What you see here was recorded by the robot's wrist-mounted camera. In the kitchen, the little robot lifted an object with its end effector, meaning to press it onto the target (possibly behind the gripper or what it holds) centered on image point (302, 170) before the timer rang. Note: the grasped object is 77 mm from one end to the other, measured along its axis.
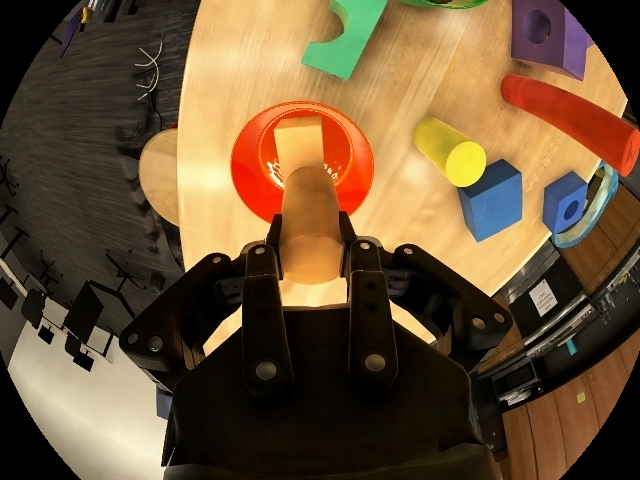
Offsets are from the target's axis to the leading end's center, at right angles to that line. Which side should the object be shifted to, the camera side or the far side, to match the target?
The camera side, 3.0 mm.

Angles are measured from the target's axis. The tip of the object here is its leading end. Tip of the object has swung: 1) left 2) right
1

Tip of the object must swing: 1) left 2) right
2

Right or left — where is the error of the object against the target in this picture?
Right

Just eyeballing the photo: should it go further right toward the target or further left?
It should go further left.
